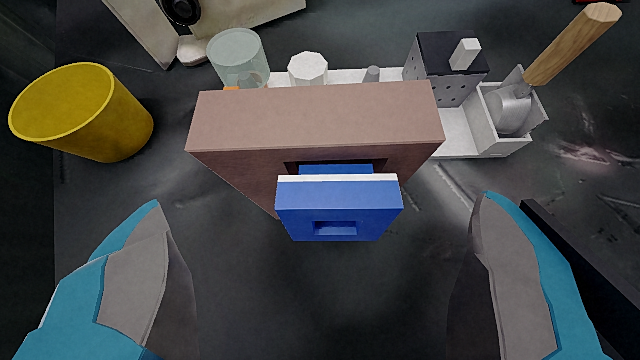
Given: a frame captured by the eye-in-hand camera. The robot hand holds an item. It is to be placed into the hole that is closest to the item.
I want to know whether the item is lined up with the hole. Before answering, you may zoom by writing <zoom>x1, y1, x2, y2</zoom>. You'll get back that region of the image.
<zoom>210, 110, 430, 330</zoom>
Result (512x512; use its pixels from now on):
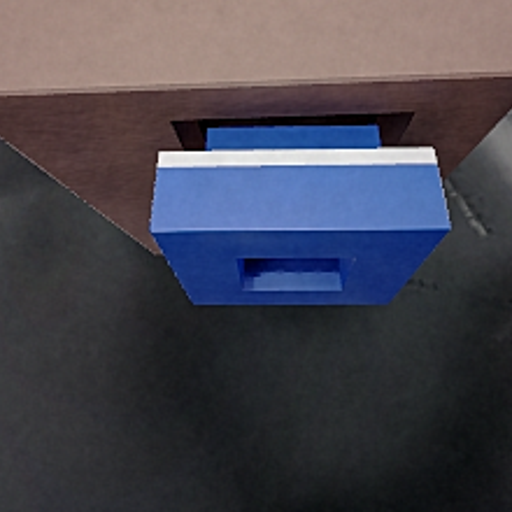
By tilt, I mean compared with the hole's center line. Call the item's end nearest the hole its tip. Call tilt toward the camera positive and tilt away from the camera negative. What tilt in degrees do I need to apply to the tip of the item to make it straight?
+9°
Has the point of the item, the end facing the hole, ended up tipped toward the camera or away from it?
Away from it
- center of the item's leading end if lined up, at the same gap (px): (290, 179)
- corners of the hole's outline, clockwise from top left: (169, 120), (415, 111), (372, 189), (206, 194)
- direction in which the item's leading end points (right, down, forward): [0.00, -0.86, 0.50]
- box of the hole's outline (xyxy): [169, 111, 415, 194]
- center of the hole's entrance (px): (289, 161)
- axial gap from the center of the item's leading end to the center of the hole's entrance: 4.3 mm
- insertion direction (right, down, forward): [-0.01, -0.93, 0.37]
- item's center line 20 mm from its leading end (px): (293, 260)
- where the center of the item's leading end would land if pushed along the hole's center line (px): (289, 149)
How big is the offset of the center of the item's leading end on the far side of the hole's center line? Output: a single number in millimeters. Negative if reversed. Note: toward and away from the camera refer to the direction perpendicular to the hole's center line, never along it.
-7.2
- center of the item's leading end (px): (289, 167)
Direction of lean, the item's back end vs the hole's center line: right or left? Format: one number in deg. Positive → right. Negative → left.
0
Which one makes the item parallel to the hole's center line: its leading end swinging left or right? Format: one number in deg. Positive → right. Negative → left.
0
